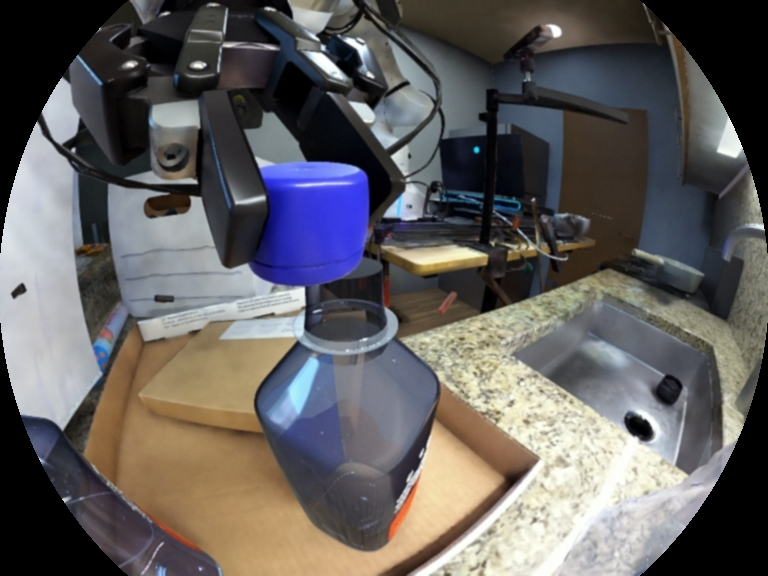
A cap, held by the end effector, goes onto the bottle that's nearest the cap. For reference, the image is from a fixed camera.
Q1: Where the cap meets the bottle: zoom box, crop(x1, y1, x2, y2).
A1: crop(160, 90, 430, 360)
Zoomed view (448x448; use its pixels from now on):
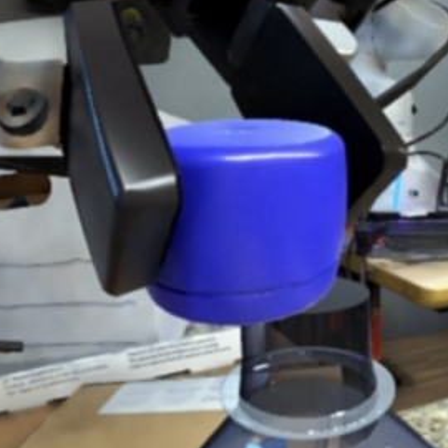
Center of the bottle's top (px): (304, 291)
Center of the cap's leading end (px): (240, 275)
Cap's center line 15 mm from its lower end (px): (237, 179)
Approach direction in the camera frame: [-0.03, 0.93, 0.37]
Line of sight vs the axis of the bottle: 73°
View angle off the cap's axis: 63°
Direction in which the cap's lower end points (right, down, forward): [-0.09, 0.83, 0.55]
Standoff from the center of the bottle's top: 5 mm
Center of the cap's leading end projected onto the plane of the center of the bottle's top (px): (243, 308)
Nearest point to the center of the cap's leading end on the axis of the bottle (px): (304, 261)
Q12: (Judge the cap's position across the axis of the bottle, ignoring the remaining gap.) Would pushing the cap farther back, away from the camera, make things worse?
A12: No
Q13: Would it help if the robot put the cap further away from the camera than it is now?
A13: Yes
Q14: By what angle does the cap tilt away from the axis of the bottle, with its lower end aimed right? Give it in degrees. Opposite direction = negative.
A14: -1
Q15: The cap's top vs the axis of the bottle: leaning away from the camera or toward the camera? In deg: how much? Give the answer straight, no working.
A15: 12° toward
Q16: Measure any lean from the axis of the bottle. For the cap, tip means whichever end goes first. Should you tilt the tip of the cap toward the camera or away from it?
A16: toward
